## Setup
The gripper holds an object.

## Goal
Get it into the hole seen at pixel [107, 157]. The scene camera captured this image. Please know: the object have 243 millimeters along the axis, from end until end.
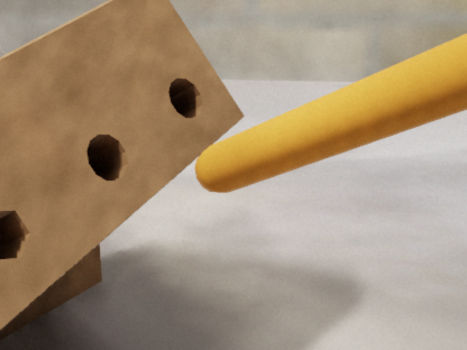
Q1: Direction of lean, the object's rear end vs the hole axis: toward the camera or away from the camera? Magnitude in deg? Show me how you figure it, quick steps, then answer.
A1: Leading end at [209, 172]
30 mm back along its center line: [398, 98]
If it were straight, that would be at [396, 90]
The difference has a component of 1.8 px toward the camera
At about 4.85 px/mm, that's 1.8 / 4.85 = 0.4 mm
Its rear end leans asin(0.4 / 30) = 1° that way, so its leading end points away from the camera
Final answer: 1° toward
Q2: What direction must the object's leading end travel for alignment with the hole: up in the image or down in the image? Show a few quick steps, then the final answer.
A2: Leading end at [209, 172], hole at [107, 157]
Gap along the axis ≈ 23.3 mm
Pushed straight in, it lands at [110, 216]
Its miss has a component of 54.0 px down in the image
Scale that way ≈ 6.36 px/mm
Offset = 54.0 / 6.36 = 8.5 mm
Final answer: Up
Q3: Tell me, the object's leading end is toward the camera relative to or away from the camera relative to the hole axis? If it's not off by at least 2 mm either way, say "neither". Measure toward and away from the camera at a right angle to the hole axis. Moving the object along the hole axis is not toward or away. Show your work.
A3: Leading end at [209, 172], hole at [107, 157]
Gap along the axis ≈ 23.3 mm
Pushed straight in, it lands at [110, 216]
Its miss has a component of 22.6 px toward the camera
Scale that way ≈ 4.96 px/mm
Offset = 22.6 / 4.96 = 4.6 mm
Final answer: Toward
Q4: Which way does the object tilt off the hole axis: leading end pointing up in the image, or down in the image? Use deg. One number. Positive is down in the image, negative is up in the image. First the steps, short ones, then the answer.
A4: Leading end at [209, 172]
30 mm back along its center line: [398, 98]
If it were straight, that would be at [396, 90]
The difference has a component of 7.5 px down in the image
At about 9.6 px/mm, that's 7.5 / 9.6 = 0.8 mm
Its rear end leans asin(0.8 / 30) = 2° that way, so its leading end points up in the image
Final answer: -2
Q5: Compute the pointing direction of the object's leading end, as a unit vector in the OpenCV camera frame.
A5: [-0.60, 0.34, 0.72]
